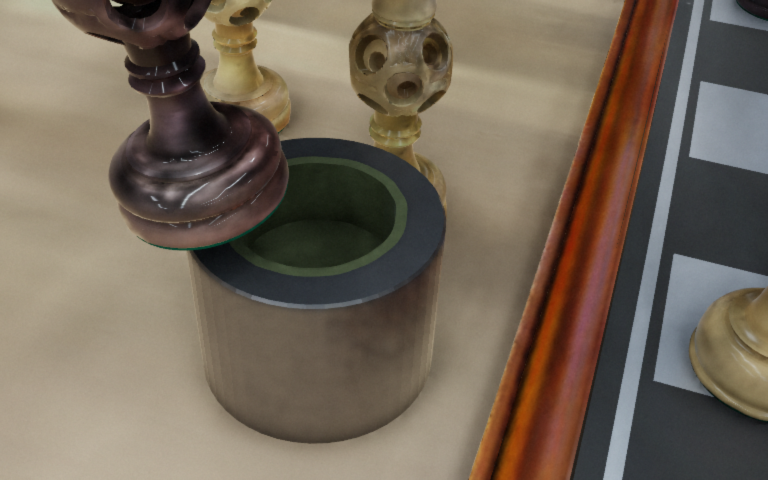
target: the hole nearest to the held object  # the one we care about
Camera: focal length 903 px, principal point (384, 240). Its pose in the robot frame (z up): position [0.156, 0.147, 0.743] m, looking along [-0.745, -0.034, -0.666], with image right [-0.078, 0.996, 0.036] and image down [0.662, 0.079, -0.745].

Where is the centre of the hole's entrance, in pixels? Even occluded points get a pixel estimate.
(315, 212)

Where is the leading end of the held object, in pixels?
(207, 194)

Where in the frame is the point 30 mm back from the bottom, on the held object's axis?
(162, 52)

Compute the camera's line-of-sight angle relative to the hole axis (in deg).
49.9°

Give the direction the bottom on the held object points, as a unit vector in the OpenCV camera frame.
[0.11, 0.72, 0.68]

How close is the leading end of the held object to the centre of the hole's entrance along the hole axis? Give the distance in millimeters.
11.1 mm

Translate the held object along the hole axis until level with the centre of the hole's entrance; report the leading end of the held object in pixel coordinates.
(213, 239)

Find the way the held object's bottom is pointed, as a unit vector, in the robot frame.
[-0.04, 0.14, -0.99]

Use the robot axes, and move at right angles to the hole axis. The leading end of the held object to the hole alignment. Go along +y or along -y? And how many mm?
+y, 18.2 mm

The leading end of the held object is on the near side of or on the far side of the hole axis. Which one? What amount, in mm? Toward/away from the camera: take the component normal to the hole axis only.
Near side, 6.1 mm

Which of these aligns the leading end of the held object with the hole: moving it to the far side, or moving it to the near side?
Far side

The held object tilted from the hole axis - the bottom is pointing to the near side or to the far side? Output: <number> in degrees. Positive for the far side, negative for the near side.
0.5

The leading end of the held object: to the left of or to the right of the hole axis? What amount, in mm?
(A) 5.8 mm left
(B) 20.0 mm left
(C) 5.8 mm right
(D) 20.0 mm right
B

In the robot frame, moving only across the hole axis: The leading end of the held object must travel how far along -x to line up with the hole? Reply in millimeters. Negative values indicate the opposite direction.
10.3

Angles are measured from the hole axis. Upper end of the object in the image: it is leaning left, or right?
left

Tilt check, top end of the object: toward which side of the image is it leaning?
Left

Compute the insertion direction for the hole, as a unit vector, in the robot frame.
[0.00, 0.00, -1.00]

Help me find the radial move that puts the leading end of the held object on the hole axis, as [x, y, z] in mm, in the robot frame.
[-10.3, 18.2, 0.0]
